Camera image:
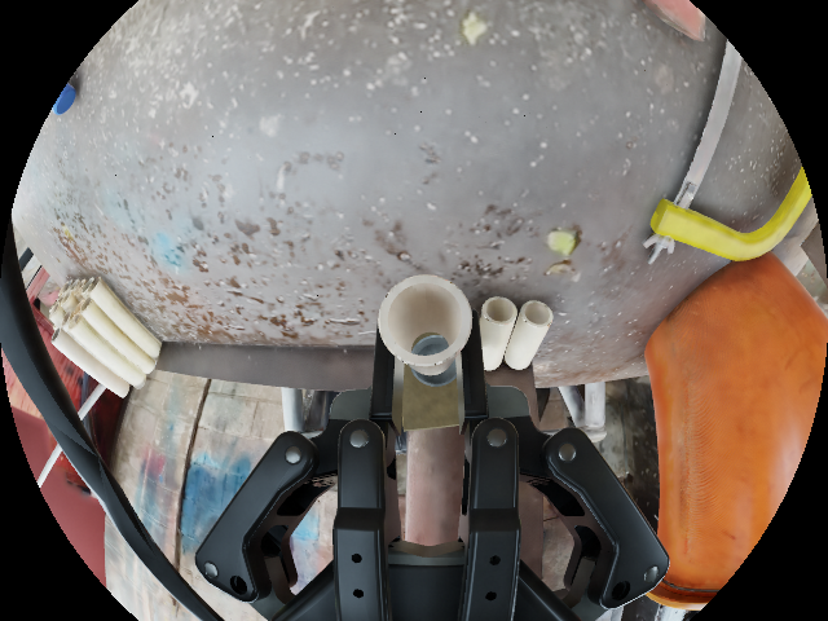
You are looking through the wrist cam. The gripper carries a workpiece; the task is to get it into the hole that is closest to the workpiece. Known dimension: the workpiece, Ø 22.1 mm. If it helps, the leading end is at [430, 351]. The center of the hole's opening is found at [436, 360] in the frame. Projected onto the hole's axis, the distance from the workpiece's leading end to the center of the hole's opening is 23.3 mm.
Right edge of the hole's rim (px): [460, 359]
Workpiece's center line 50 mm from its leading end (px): [426, 329]
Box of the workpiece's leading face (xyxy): [406, 326, 455, 375]
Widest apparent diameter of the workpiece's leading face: 49 px
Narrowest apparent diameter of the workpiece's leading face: 48 px
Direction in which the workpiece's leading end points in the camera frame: [0.08, 0.26, 0.96]
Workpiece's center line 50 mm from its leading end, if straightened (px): [425, 309]
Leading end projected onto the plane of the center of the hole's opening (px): [431, 361]

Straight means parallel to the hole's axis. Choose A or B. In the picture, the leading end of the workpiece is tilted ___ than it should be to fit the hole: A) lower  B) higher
B

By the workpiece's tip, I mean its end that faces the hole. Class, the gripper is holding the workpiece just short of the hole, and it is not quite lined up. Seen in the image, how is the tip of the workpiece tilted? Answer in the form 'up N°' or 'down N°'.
up 7°

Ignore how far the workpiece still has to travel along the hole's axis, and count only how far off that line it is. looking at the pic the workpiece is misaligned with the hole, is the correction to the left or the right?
to the right

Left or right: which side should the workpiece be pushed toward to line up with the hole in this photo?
right
